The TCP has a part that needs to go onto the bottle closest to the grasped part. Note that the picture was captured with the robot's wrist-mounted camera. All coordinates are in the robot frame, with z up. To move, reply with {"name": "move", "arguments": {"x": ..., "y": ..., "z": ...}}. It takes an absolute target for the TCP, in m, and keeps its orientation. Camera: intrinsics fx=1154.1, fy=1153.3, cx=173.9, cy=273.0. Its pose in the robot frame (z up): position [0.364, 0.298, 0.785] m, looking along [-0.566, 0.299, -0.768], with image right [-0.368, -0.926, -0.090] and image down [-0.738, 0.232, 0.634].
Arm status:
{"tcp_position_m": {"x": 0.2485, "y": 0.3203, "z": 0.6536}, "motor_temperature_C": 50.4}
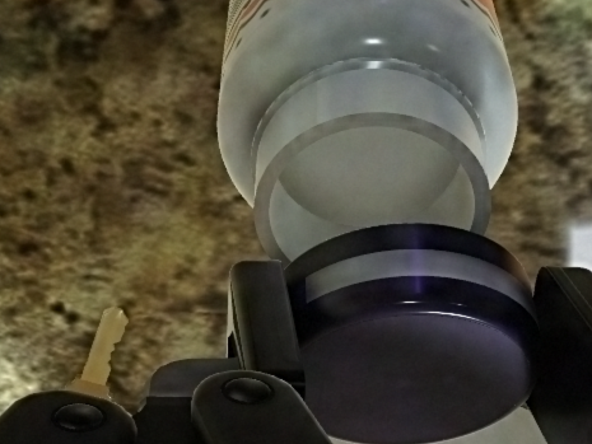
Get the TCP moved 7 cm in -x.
{"name": "move", "arguments": {"x": 0.1785, "y": 0.3203, "z": 0.6536}}
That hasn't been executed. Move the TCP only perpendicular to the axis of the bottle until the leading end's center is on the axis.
{"name": "move", "arguments": {"x": 0.2609, "y": 0.3206, "z": 0.6536}}
